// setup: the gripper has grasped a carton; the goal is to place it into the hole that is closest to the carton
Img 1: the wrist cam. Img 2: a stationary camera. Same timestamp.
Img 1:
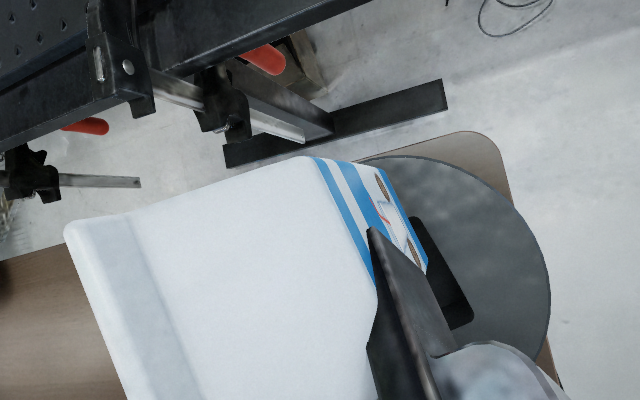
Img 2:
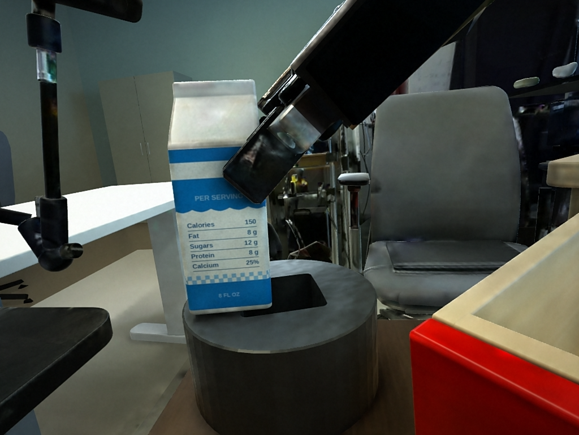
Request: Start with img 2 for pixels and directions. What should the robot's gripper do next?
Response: Twist the carton 4 deg counterclockwise, as seen from its back end. Shift the carton 24.2 mm right. Then push it straight in.
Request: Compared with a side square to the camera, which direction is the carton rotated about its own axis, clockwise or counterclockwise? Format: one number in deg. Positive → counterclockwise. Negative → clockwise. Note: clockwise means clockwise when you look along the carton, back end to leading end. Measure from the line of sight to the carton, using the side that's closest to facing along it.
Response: -7
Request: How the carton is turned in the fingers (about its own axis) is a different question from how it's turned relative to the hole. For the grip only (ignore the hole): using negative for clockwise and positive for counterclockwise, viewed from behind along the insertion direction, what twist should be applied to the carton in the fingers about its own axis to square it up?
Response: 8°
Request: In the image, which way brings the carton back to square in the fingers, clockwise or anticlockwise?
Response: anticlockwise
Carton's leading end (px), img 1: (361, 234)
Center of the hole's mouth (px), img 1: (395, 288)
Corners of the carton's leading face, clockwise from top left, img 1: (299, 210), (383, 166), (430, 262), (340, 298)
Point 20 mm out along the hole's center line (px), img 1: (386, 305)
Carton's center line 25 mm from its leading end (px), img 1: (342, 246)
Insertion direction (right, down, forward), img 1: [0.35, -0.04, 0.93]
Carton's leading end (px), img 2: (234, 294)
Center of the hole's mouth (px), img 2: (279, 292)
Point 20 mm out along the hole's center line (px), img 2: (276, 257)
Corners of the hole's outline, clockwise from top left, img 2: (239, 281), (310, 272), (329, 305), (239, 318)
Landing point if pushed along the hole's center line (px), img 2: (234, 299)
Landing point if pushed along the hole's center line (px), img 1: (362, 233)
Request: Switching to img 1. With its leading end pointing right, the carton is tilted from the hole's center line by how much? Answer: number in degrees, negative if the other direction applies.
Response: -1
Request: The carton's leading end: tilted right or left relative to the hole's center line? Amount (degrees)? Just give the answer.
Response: 1 deg left
